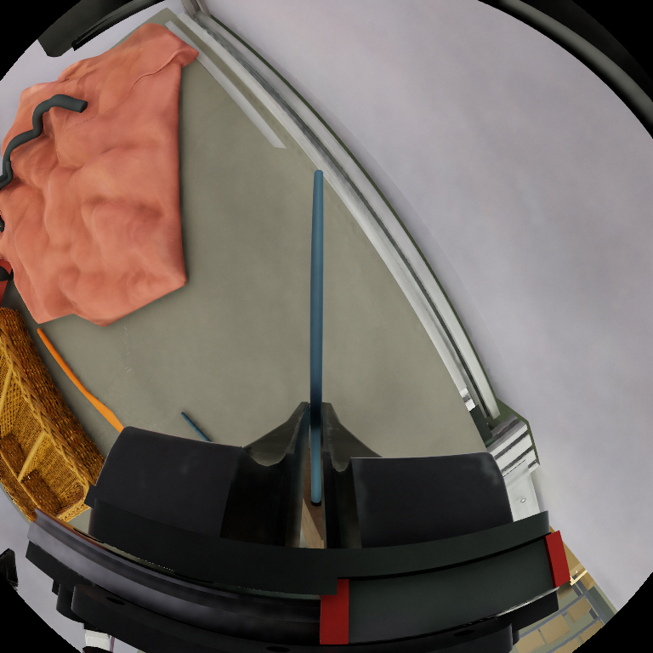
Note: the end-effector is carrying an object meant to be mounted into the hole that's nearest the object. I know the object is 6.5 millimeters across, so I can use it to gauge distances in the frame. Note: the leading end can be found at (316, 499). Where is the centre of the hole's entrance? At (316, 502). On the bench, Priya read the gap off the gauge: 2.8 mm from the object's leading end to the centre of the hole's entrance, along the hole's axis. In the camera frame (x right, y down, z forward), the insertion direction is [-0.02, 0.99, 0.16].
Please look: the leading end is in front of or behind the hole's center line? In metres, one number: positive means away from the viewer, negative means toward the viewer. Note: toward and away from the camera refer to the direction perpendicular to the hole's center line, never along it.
0.0000
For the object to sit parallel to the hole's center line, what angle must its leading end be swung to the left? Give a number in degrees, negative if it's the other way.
0
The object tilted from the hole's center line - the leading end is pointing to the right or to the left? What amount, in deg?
0°
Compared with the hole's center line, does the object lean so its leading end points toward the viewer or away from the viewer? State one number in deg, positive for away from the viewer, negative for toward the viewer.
+11
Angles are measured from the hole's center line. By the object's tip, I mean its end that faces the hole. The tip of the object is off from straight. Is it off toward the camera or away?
away
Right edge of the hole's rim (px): (322, 502)
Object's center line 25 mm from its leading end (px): (316, 479)
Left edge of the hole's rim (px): (310, 502)
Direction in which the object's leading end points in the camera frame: [-0.02, 0.94, 0.35]
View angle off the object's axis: 34°
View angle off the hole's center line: 45°
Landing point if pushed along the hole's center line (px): (316, 502)
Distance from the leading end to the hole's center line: 0.0002 m
